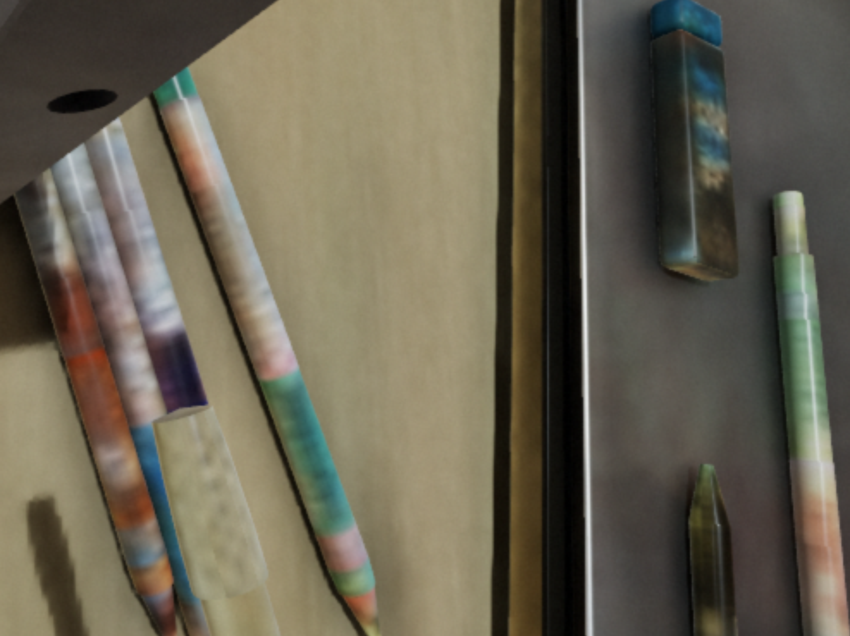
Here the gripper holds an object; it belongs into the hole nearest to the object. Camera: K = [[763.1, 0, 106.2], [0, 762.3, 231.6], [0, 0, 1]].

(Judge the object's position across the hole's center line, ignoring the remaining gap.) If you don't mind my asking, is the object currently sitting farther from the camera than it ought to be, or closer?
closer

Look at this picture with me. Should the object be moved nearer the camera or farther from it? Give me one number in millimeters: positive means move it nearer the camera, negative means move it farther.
-6.2 mm

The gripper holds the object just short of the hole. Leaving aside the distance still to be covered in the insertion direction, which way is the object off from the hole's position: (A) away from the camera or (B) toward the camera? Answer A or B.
B

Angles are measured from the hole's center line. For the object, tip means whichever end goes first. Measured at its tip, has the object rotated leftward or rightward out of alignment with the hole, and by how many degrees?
Leftward, 6.2°

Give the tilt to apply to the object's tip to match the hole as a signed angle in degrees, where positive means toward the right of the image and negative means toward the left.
+6.2°

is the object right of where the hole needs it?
yes

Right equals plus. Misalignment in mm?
4.2 mm
